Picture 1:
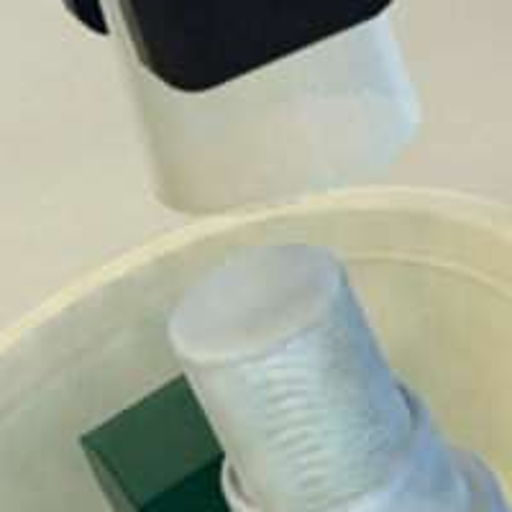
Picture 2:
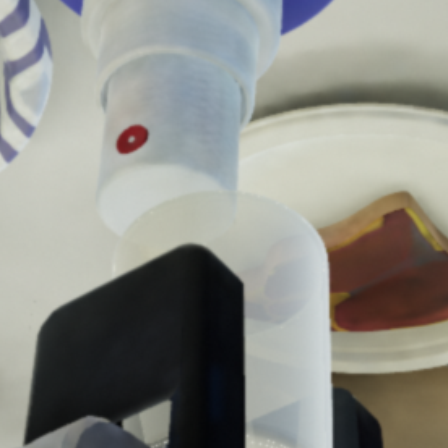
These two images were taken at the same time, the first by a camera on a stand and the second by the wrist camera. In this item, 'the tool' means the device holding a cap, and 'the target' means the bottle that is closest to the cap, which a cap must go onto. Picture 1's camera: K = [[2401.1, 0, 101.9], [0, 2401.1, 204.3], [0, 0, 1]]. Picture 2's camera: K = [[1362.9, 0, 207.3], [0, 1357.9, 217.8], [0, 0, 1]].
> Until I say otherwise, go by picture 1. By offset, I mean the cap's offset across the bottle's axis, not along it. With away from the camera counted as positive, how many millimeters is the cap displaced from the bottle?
0.7 mm

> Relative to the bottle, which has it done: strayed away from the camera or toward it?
away

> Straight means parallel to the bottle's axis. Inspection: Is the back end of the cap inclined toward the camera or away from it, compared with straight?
The back end is inclined 7° away from the camera.

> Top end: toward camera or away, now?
away

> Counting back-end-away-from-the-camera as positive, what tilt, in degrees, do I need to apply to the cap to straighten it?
-7 degrees

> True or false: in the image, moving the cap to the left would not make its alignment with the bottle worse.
True

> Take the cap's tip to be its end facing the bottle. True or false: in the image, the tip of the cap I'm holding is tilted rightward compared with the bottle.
False
